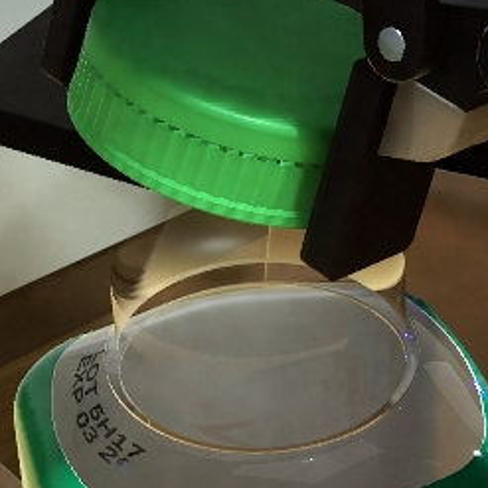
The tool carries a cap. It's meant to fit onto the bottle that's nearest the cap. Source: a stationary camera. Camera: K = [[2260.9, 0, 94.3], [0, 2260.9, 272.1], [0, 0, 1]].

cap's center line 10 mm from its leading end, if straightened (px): (235, 84)
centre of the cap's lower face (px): (238, 135)
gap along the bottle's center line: 43.2 mm
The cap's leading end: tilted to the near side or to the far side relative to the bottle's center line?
near side
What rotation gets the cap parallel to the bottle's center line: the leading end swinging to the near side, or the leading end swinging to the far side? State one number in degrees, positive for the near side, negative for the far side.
-4.2
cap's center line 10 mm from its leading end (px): (253, 83)
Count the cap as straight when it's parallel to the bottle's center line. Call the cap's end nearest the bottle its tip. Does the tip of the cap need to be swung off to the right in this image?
Yes.
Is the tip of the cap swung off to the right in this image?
No.
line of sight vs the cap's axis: 63.8 deg
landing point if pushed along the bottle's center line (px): (248, 340)
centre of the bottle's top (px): (261, 344)
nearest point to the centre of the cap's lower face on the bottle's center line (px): (251, 139)
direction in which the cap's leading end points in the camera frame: [-0.22, 0.83, 0.51]
